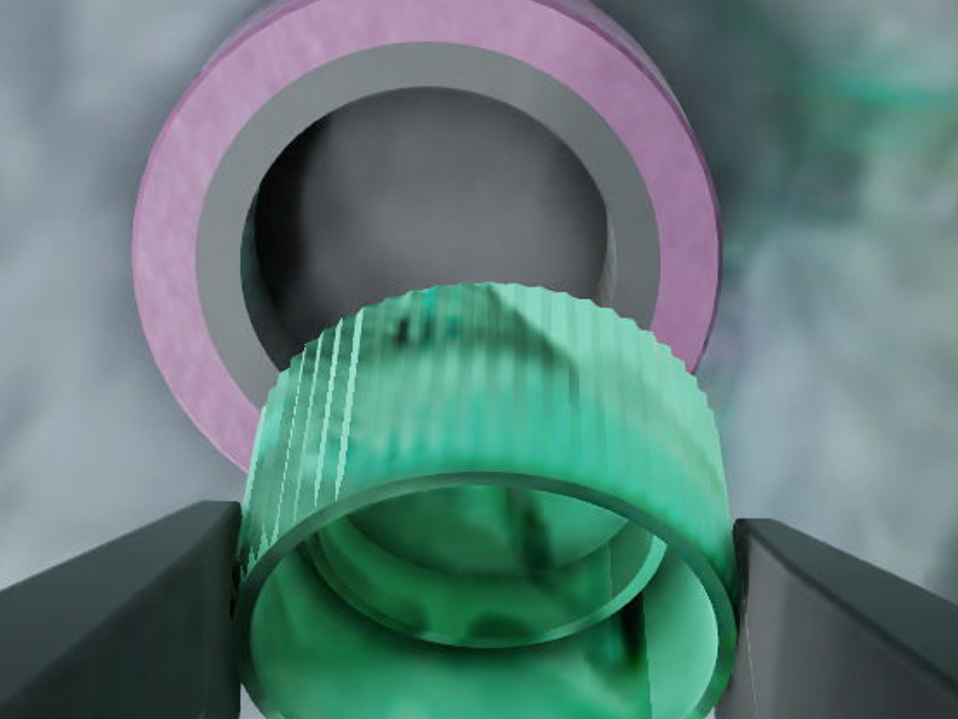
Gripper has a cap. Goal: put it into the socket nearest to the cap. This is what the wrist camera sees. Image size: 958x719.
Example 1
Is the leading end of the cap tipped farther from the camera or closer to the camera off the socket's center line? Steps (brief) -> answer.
If it were straight, the cap would be seen about 26° from end-on
It's seen about 45° from end-on
Its back end leans 45 - 26 = 19° farther from the camera, so its leading end points closer to the camera
Answer: Closer

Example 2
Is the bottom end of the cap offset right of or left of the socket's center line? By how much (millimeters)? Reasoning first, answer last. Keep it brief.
Leading end at x=488, y=451, socket at x=428, y=269
Gap along the axis ≈ 37.5 mm
Pushed straight in, it lands at x=484, y=269
Its miss has a component of 55.6 px right
Scale that way ≈ 11.06 px/mm
Offset = 55.6 / 11.06 = 5.0 mm
Answer: 5.0 mm right

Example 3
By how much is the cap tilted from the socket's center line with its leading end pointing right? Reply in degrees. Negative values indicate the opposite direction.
1
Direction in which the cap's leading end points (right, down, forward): [0.00, -0.58, 0.82]
